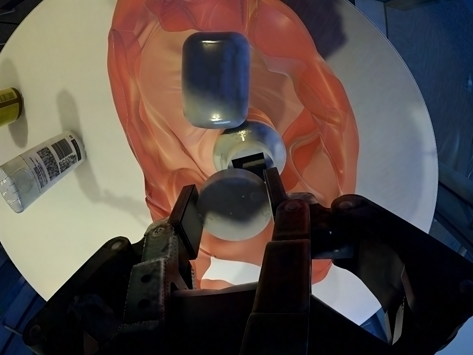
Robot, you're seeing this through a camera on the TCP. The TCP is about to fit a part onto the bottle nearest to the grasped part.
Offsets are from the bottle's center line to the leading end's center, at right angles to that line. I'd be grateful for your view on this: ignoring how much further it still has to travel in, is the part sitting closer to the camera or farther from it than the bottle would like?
farther

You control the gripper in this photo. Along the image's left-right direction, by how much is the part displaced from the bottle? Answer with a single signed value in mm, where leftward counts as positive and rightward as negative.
+10.7 mm

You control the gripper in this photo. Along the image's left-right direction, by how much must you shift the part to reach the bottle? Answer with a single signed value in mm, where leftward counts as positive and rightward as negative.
-10.7 mm

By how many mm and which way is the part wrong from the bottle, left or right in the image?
10.7 mm left
